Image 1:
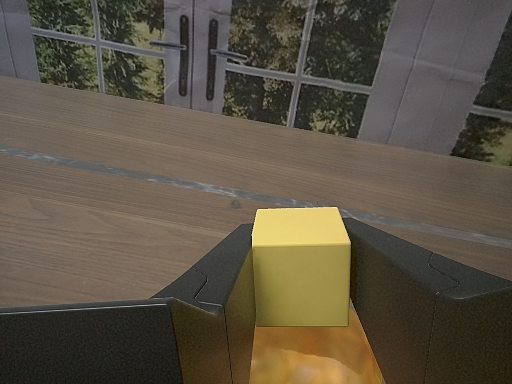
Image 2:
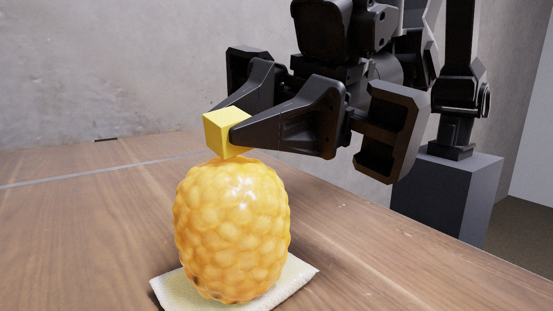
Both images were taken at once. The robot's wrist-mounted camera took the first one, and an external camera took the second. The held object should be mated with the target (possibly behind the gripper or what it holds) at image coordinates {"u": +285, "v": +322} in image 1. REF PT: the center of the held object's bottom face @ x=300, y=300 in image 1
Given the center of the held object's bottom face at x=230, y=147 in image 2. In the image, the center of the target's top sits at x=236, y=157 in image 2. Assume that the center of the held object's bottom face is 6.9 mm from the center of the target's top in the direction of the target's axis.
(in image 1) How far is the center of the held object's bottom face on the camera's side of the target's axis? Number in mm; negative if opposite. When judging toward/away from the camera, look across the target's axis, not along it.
-3
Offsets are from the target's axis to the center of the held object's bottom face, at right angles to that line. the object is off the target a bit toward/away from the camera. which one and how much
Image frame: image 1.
away, 3 mm
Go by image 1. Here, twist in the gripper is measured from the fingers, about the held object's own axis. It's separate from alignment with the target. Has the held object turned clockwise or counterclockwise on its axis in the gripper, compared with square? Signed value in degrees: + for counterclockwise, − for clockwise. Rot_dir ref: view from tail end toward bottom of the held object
-5.2
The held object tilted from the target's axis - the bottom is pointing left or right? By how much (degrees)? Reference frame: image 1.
Right, 13.4°
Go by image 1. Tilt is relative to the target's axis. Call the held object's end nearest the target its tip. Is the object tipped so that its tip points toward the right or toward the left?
Its tip points toward the right.
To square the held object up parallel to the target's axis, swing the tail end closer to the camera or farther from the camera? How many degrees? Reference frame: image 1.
Closer, 7.3°
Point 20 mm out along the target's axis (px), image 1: x=298, y=270
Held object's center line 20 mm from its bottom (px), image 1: x=298, y=238
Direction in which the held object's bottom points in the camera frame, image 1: [0.06, 0.95, 0.31]
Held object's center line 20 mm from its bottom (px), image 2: x=227, y=121
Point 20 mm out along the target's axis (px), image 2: x=235, y=129
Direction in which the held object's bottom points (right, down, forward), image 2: [0.00, 0.84, 0.54]
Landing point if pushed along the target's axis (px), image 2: x=230, y=156
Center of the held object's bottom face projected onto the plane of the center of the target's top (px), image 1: x=295, y=317
